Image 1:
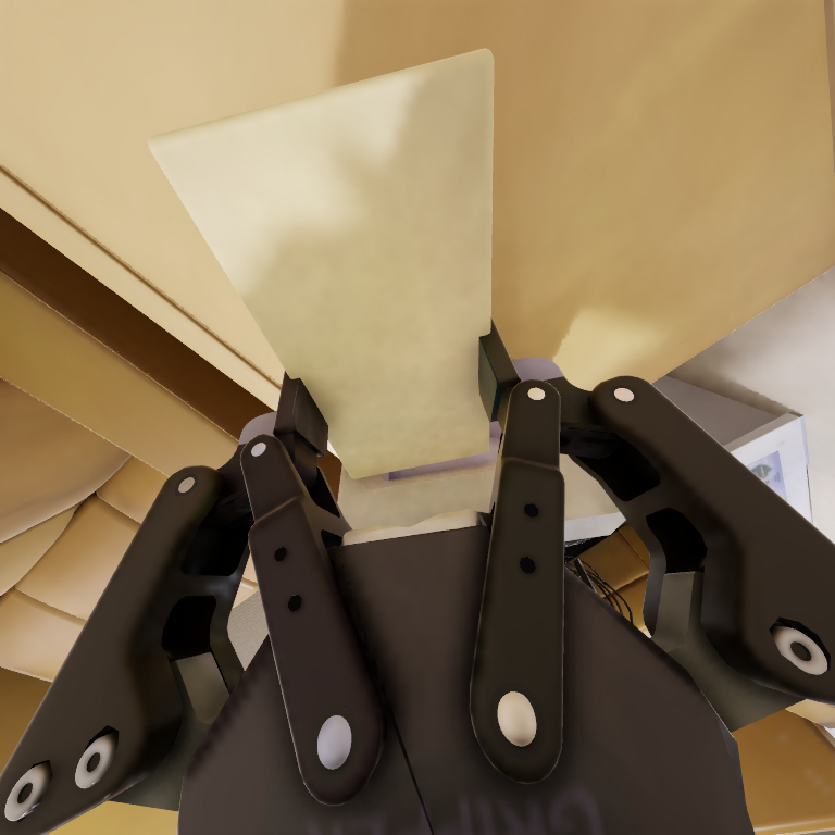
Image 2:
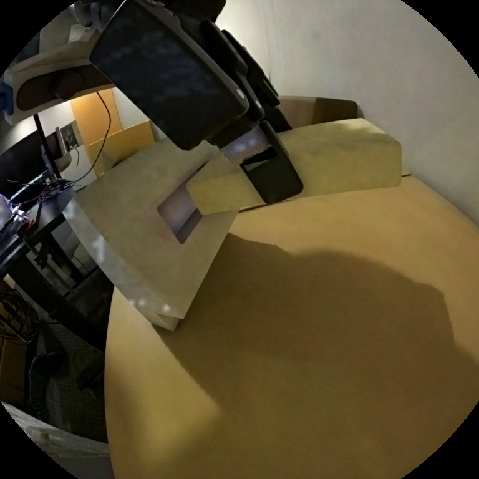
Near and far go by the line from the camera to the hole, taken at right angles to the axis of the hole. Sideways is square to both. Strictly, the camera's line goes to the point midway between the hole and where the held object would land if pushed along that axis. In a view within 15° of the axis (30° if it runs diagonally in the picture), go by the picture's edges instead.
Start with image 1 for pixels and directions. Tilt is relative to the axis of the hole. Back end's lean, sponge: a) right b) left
b
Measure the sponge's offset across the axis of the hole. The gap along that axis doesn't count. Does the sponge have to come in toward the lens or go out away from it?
out
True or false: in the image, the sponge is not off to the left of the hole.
False
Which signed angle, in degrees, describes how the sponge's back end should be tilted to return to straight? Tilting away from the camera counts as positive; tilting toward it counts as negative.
-3°
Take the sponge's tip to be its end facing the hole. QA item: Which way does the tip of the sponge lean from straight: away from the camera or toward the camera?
The tip leans 3° toward the camera.
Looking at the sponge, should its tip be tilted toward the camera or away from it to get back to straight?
away
